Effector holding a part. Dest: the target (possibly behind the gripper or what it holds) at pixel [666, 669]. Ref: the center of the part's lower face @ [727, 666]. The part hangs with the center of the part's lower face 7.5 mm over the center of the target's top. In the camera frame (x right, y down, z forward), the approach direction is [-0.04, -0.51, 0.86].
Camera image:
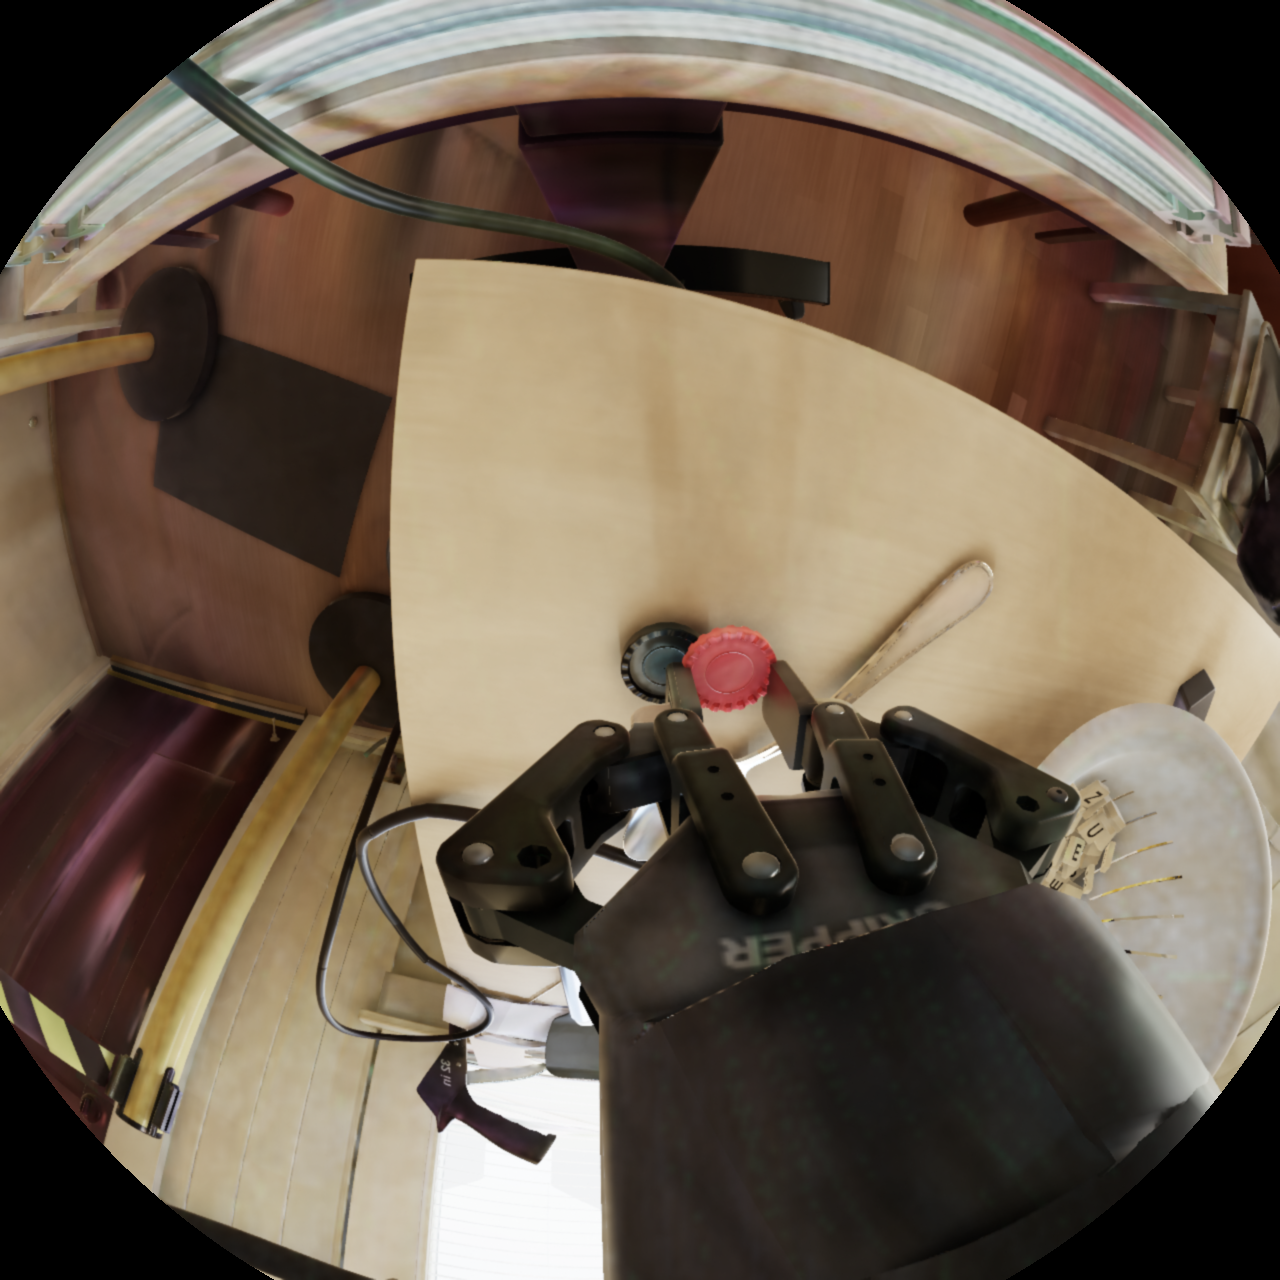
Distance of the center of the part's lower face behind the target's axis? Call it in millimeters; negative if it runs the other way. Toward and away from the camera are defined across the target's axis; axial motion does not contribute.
-1
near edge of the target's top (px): [655, 630]
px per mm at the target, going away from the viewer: 2.4
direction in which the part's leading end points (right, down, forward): [-0.05, -0.51, 0.86]
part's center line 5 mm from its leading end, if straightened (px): [730, 674]
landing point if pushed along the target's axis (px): [723, 654]
